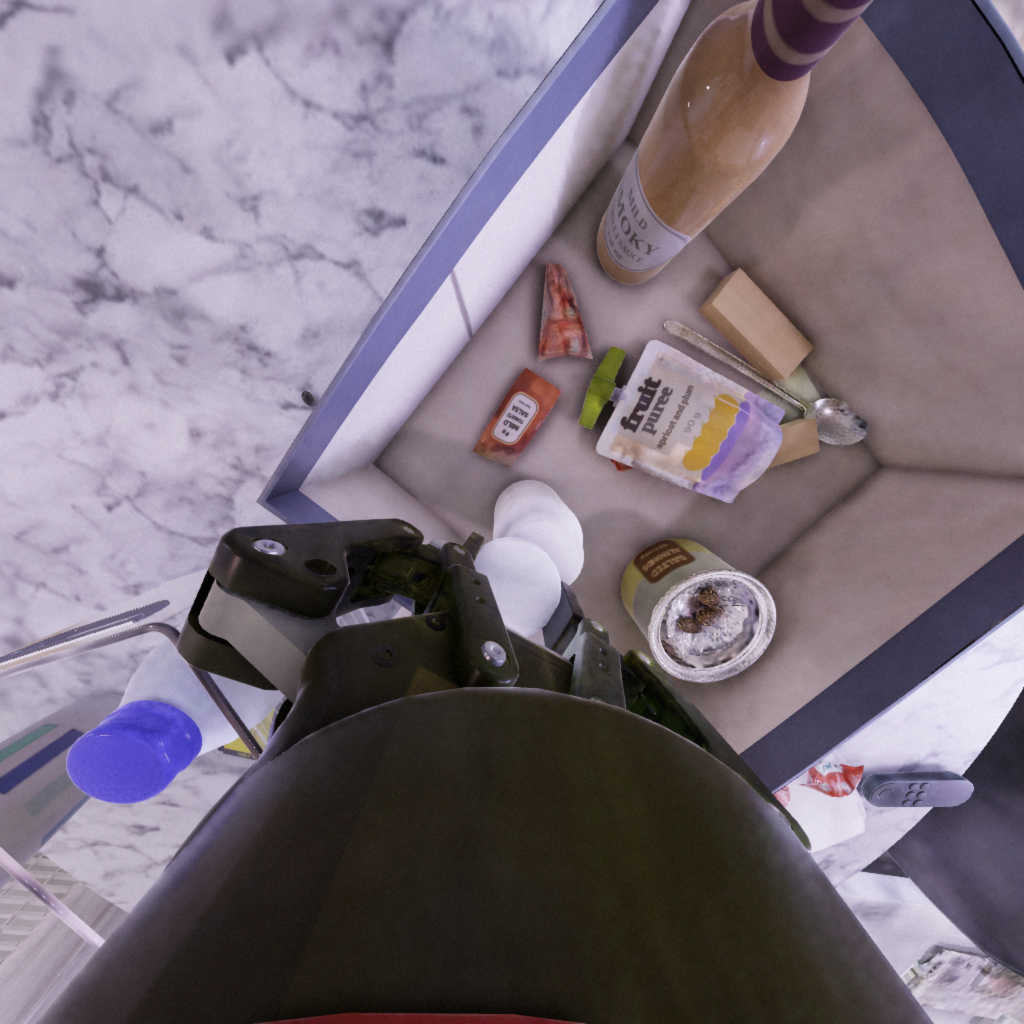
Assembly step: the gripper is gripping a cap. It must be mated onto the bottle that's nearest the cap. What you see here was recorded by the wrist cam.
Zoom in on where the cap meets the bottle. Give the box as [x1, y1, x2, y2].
[340, 480, 570, 710]
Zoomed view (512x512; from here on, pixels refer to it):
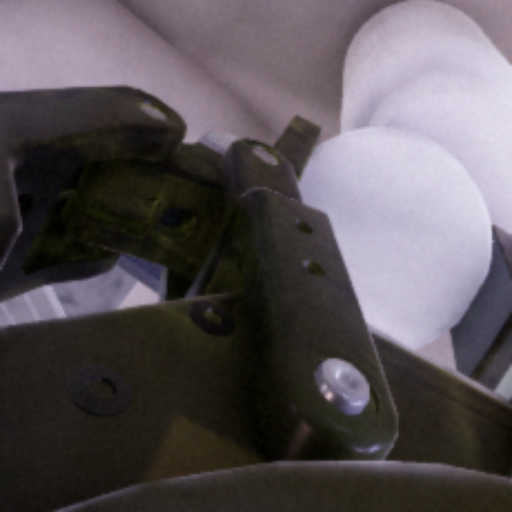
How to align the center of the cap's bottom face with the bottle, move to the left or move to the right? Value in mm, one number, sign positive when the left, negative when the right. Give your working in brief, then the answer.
Leading end at (379,230), bottle at (454,177)
Gap along the axis ≈ 6.7 mm
Pushed straight on, it lands at (378,216)
Its miss has a component of 83.2 px to the left
Scale that way ≈ 4.35 px/mm
Offset = 83.2 / 4.35 = 19.1 mm
=> -19.1
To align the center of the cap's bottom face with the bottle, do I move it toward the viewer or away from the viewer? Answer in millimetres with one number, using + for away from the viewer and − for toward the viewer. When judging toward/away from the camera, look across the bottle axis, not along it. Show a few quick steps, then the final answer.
Leading end at (379,230), bottle at (454,177)
Gap along the axis ≈ 6.7 mm
Pushed straight on, it lands at (378,216)
Its miss has a component of 24.0 px away from the viewer
Scale that way ≈ 3.98 px/mm
Offset = 24.0 / 3.98 = 6.0 mm
=> -6.0
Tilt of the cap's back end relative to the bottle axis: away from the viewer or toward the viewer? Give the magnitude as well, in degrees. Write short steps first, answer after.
If it were straight, the cap would be seen about 28° from end-on
It's seen about 17° from end-on
Its back end leans 28 - 17 = 11° toward the viewer, so its leading end points away from the viewer
=> toward, 11°
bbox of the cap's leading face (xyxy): [273, 126, 483, 332]
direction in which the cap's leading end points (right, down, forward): [-0.03, -0.08, 1.00]
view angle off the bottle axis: 25°
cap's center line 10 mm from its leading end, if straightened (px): (380,253)
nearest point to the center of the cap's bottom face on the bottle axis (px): (459,189)
